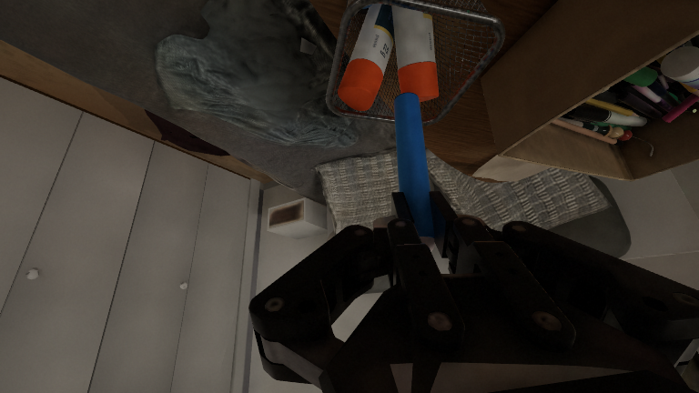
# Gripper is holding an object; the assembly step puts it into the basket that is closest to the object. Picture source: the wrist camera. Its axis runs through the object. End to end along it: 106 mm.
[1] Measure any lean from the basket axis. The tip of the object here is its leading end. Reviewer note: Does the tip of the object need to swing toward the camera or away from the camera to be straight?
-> The tip needs to swing 2° toward the camera.

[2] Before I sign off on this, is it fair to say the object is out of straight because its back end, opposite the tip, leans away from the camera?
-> No

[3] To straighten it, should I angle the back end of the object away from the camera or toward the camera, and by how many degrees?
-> Away from the camera, 2 degrees

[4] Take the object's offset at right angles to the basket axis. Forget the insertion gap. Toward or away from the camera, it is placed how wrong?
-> Too far away from the camera

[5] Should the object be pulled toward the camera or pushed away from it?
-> pulled
